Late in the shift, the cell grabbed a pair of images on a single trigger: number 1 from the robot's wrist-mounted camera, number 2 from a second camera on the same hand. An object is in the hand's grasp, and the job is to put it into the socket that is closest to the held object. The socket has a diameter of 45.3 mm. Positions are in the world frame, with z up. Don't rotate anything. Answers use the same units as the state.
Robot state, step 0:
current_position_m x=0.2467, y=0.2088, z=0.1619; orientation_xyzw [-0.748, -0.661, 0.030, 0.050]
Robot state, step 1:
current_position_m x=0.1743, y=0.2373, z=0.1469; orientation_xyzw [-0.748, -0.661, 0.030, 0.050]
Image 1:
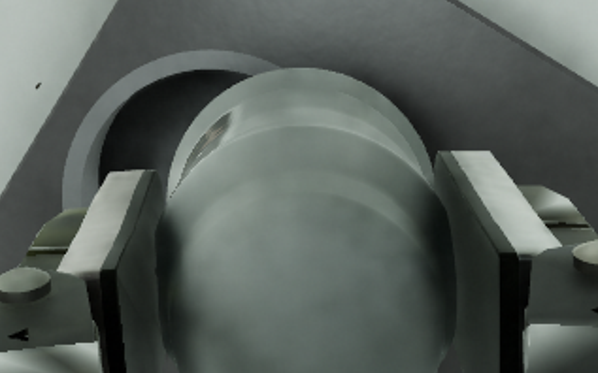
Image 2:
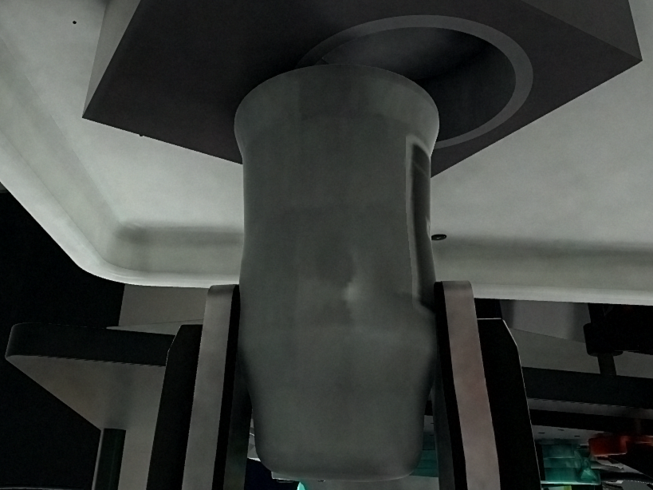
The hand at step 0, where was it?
x=0.2467, y=0.2088, z=0.1619
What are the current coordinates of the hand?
x=0.1743, y=0.2373, z=0.1469
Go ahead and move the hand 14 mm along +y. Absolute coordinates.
x=0.1743, y=0.2513, z=0.1469
